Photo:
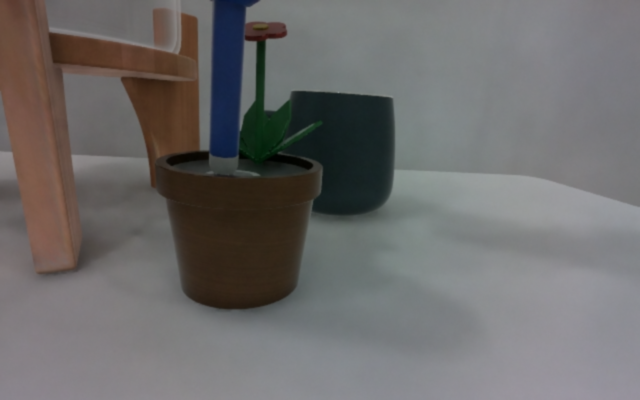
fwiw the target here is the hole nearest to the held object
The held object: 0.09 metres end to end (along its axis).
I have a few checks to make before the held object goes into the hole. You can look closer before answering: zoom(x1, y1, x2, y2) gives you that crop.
zoom(150, 70, 280, 200)
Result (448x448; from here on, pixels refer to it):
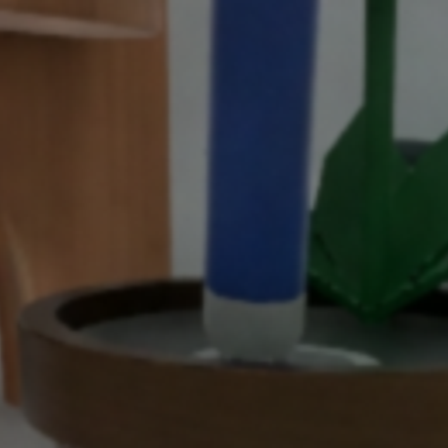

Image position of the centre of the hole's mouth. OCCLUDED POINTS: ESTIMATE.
(283, 363)

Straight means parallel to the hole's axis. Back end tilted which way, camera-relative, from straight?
Toward the camera.

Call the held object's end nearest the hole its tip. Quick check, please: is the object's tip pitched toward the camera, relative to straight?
No

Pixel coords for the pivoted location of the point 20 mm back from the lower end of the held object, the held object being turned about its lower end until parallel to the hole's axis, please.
(252, 167)

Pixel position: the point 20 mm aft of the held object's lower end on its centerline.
(259, 171)

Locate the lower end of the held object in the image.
(253, 349)

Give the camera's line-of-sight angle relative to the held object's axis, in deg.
71.2 degrees

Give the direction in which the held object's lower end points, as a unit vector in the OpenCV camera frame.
[-0.13, 0.92, 0.37]

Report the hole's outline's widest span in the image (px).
136 px

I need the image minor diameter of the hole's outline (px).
27 px

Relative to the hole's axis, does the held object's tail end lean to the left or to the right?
right

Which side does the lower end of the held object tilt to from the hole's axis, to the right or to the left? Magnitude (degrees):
left, 2.2 degrees

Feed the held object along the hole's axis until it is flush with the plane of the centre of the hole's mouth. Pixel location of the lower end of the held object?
(253, 363)
